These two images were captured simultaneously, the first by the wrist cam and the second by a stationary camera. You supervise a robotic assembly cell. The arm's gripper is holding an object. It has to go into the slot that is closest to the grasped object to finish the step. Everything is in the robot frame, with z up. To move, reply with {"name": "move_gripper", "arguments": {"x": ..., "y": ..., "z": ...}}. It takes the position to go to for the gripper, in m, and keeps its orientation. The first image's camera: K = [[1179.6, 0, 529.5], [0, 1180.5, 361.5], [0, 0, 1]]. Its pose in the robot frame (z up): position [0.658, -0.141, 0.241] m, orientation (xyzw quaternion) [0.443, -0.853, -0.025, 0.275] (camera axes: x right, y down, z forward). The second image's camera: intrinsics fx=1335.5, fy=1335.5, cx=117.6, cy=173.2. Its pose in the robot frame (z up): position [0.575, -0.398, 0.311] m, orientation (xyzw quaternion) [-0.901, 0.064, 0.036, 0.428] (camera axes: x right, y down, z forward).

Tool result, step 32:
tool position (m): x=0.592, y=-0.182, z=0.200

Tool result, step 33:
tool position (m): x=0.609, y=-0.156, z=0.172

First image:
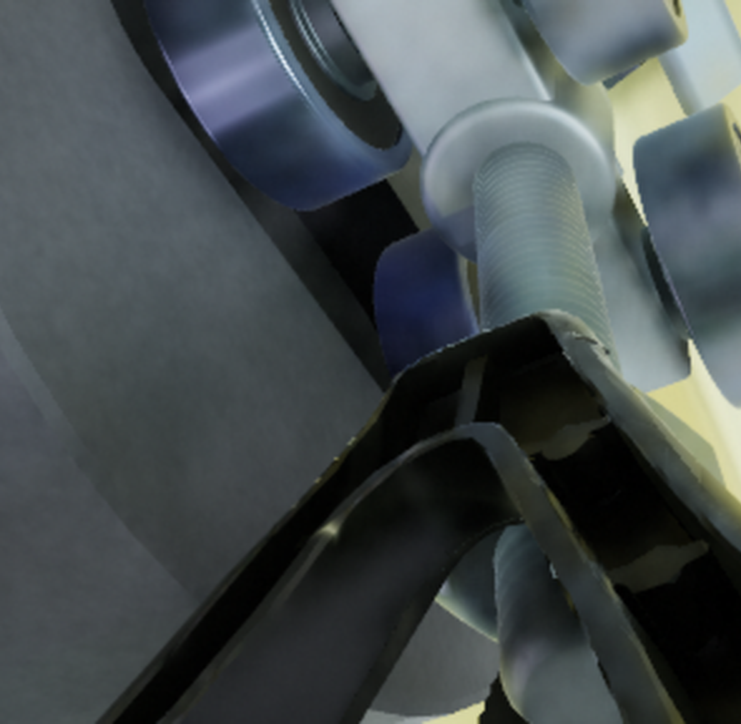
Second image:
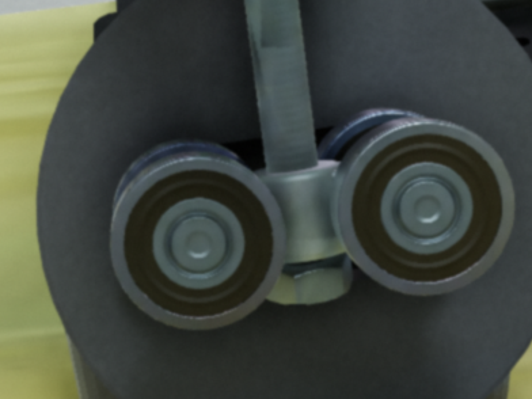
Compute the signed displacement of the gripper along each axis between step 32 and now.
x=0.017, y=0.026, z=-0.028

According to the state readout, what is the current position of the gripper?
x=0.609, y=-0.156, z=0.172
